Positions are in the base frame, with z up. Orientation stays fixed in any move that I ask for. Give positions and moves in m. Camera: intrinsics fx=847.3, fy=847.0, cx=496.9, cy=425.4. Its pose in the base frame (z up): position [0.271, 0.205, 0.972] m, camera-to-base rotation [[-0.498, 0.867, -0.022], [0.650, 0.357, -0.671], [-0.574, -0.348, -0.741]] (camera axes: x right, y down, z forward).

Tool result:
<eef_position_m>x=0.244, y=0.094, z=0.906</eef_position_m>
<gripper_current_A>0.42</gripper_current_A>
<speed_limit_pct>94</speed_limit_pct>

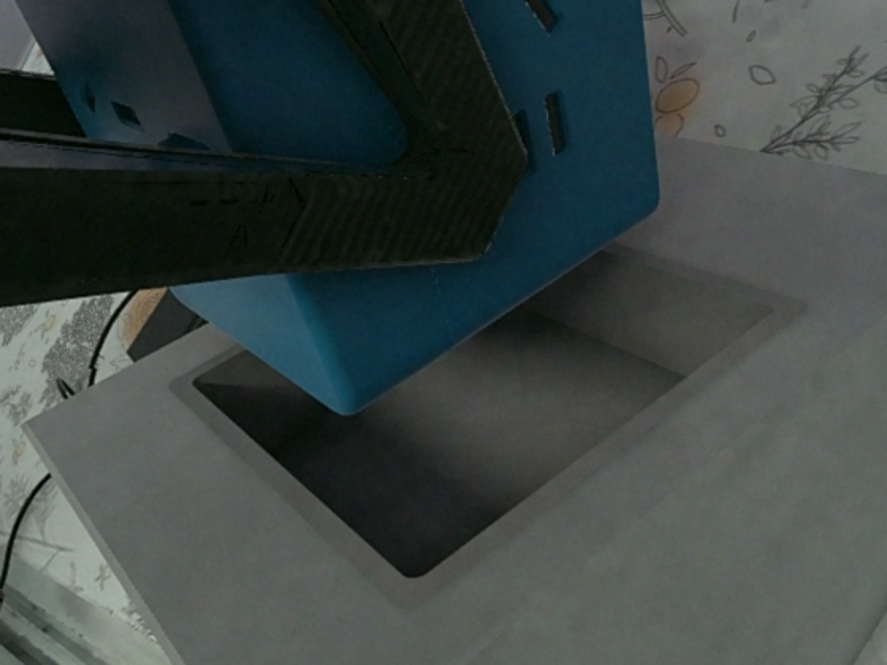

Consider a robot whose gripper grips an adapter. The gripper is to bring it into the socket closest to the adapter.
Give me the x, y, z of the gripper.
x=0.244, y=0.094, z=0.906
